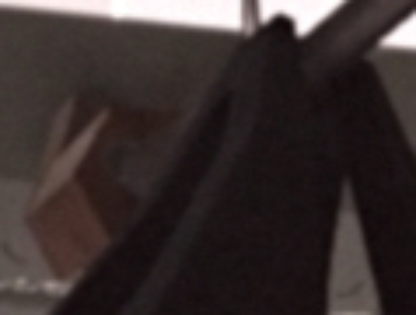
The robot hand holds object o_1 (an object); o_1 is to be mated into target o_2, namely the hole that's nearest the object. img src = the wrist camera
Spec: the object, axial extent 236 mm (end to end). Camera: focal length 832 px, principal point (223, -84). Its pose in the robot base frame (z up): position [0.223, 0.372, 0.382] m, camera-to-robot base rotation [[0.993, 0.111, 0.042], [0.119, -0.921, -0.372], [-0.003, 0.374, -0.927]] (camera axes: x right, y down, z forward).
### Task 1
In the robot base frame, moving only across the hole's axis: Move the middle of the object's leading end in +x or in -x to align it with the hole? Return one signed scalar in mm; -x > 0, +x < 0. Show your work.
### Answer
Move right ≈ 2.6 mm, along [0.95, -0.22, -0.24]
Move down in the image ≈ -4.0 mm, along [0.07, -0.59, 0.81]
x: 2.6 × 0.95 + -4.0 × 0.07 = 2.2 mm
Answer: -2.2

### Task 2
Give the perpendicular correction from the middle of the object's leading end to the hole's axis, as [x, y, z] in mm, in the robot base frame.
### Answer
[2.2, 1.8, -3.9]

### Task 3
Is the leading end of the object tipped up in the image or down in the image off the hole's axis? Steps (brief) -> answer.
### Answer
Leading end at (142, 189)
50 mm back along its center line: (262, 89)
If it were straight, that would be at (236, 125)
The difference has a component of 41.0 px up in the image
At about 5.42 px/mm, that's 41.0 / 5.42 = 7.6 mm
Its tail end leans asin(7.6 / 50) = 9° that way, so its leading end points down in the image
Answer: down

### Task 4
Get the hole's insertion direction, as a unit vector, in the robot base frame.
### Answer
[-0.32, -0.78, -0.54]

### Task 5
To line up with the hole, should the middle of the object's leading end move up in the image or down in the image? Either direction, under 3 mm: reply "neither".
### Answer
up

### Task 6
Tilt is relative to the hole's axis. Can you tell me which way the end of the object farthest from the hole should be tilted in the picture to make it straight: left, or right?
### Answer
Left
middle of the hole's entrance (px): (150, 175)
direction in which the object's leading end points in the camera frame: [-0.50, 0.58, 0.64]
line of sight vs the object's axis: 33 degrees
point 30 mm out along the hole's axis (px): (200, 139)
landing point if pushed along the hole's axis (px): (138, 192)
